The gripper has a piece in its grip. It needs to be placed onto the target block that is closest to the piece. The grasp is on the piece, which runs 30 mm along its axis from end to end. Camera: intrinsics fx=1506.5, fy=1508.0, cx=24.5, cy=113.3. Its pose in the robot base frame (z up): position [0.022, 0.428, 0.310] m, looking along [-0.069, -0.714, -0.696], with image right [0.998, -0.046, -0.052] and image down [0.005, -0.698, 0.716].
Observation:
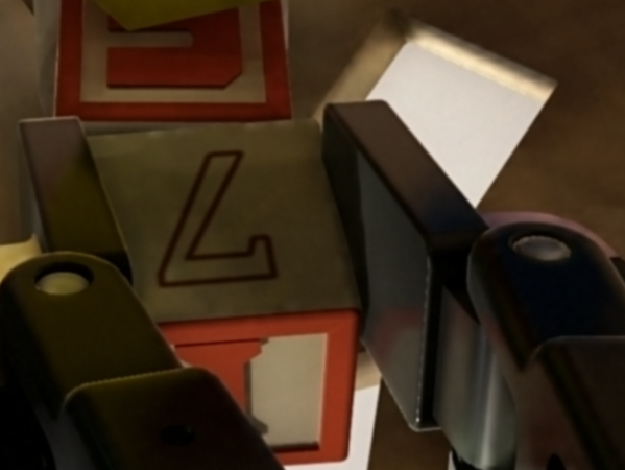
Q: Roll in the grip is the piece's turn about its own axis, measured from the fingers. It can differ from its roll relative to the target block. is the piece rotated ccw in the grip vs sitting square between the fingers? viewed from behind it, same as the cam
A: yes
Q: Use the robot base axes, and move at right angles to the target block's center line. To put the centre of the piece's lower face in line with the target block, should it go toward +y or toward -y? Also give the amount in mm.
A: -y, 2 mm
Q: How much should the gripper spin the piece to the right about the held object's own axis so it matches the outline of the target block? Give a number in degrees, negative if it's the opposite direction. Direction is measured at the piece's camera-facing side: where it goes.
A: 3
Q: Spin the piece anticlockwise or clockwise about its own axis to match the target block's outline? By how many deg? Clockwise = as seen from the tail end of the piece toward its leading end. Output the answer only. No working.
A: clockwise, 3°
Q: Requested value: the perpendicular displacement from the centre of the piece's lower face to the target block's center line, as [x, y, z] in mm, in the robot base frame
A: [-3.4, -2.3, 0.0]
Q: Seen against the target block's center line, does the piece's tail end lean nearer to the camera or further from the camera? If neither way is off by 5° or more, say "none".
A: none
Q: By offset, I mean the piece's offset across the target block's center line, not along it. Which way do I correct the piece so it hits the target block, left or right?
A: left
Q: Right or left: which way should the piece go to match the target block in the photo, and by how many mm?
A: Left, 3 mm
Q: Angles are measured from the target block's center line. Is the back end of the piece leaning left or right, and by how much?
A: Right, 4°
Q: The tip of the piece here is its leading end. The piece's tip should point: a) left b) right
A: b
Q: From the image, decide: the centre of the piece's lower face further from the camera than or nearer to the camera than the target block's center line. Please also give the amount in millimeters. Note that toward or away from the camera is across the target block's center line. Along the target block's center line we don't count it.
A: nearer, 2 mm
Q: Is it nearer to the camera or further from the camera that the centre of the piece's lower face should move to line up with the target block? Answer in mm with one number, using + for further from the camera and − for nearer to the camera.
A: 2
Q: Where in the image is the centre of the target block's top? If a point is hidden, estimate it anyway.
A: (170, 200)
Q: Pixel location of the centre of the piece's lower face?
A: (197, 206)
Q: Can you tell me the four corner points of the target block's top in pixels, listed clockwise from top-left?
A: (52, 119), (296, 120), (277, 273), (59, 270)
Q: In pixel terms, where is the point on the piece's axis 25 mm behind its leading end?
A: (219, 364)
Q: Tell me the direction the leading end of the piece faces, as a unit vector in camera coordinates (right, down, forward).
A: [-0.02, -0.69, 0.72]
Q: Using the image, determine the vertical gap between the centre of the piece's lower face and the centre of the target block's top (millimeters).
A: 3 mm
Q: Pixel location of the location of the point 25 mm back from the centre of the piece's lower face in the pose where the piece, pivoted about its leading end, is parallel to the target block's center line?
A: (203, 368)
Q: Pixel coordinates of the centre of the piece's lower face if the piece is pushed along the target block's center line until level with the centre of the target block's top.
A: (197, 188)
